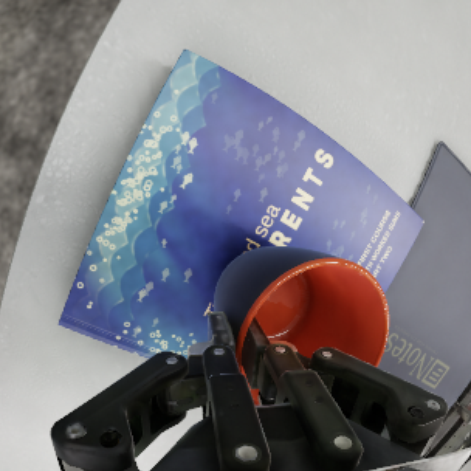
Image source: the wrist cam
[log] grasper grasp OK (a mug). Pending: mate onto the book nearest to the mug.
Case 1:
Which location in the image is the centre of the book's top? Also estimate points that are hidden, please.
(266, 265)
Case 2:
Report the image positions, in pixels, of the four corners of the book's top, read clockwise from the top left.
(183, 47), (426, 221), (302, 409), (57, 324)
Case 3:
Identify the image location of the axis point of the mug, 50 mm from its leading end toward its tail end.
(291, 322)
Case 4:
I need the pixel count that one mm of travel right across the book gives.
1.3
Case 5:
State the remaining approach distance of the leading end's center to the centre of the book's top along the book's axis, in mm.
10 mm
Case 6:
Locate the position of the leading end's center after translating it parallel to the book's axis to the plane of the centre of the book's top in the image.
(258, 291)
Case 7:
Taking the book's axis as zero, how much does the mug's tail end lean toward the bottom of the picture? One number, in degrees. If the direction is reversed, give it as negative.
-7.0
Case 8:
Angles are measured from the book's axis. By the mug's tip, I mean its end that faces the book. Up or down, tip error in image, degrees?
Down 7.0°
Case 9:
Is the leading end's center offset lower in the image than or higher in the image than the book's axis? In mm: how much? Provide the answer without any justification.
Lower, 20 mm
